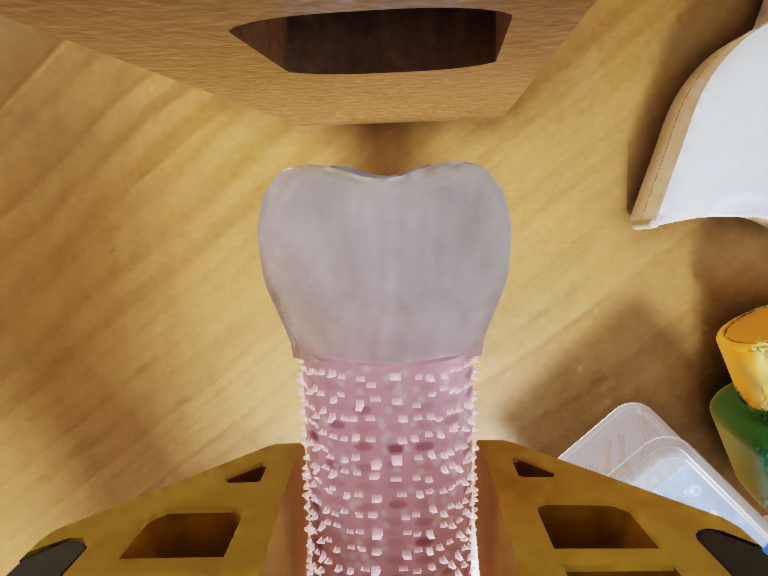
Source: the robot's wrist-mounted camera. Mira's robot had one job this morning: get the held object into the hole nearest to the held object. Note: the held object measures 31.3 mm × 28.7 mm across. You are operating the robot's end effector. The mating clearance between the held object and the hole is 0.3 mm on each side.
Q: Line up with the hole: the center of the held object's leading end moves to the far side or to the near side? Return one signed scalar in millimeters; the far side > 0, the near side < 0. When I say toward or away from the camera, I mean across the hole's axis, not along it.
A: -1.8
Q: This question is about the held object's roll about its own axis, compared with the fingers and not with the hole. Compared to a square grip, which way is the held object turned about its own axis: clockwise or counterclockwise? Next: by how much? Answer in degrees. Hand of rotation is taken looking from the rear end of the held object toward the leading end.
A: 1° counterclockwise
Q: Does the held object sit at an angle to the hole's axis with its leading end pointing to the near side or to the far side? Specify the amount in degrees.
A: 1° to the near side
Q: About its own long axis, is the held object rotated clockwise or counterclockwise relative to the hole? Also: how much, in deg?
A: 5° clockwise
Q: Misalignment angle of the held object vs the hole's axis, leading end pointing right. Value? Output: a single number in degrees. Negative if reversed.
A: 0
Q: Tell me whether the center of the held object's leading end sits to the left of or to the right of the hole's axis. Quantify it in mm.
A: 0.3 mm right
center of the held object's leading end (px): x=384, y=163
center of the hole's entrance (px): x=379, y=48
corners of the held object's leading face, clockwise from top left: x=270, y=163, x=493, y=159, x=461, y=162, x=313, y=165
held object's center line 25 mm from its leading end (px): x=388, y=350
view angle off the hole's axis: 78°
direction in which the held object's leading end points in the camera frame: [-0.02, -0.98, -0.20]
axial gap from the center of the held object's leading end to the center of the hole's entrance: 13.6 mm
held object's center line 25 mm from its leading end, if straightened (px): x=389, y=351
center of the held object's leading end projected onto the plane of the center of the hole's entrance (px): x=382, y=51
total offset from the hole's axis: 1.8 mm
